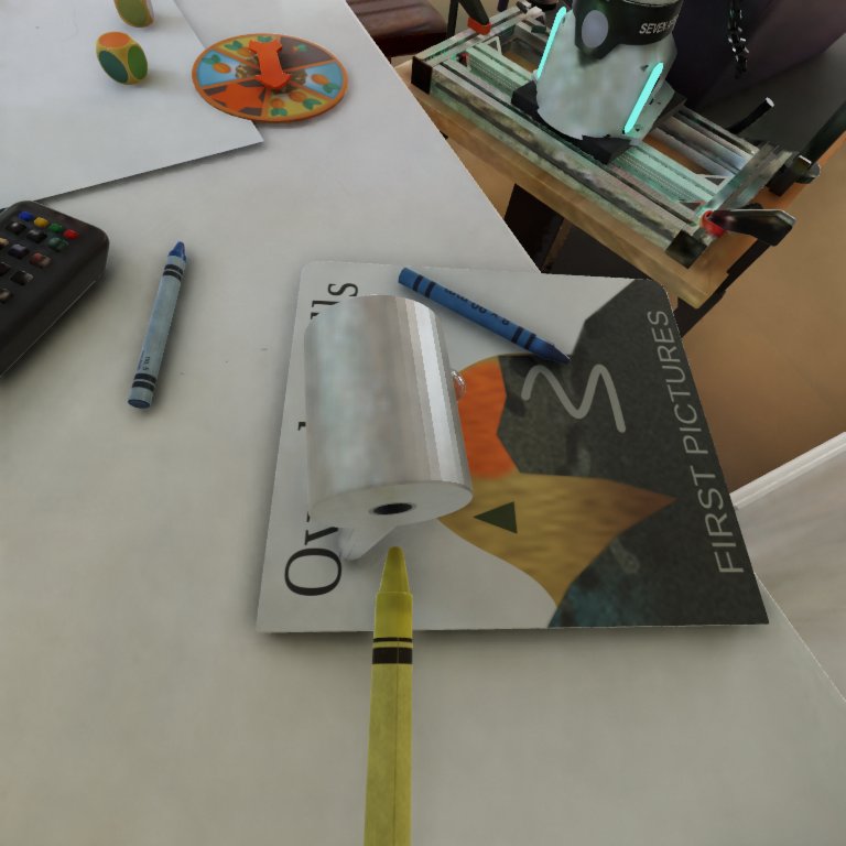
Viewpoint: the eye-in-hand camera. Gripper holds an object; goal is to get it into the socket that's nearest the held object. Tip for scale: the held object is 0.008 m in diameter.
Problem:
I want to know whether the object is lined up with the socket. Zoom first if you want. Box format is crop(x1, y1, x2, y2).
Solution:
crop(240, 430, 510, 700)
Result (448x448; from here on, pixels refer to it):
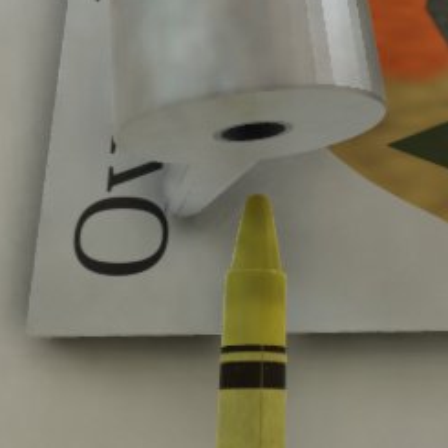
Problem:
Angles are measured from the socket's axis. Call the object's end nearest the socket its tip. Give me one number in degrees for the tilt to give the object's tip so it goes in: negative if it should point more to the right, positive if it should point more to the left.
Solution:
+7.5°
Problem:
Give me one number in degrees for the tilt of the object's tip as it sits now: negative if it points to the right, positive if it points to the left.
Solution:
-7.5°
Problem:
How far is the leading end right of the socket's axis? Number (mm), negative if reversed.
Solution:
0
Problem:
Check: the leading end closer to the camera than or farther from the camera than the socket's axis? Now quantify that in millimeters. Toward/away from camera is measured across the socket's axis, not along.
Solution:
4 mm farther
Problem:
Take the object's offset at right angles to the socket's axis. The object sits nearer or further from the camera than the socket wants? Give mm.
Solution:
Further, 4 mm.
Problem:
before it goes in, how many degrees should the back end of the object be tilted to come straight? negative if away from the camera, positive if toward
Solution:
-5.9°
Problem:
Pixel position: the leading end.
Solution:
(258, 194)
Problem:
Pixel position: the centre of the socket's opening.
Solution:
(253, 132)
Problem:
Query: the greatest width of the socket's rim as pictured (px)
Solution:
66
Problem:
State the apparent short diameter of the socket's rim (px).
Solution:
16
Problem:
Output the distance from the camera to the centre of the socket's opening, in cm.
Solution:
10.3 cm
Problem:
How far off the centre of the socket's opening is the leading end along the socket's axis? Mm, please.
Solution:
7 mm
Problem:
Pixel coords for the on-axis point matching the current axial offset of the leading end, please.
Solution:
(259, 188)
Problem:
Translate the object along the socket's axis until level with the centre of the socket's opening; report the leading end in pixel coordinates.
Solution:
(252, 139)
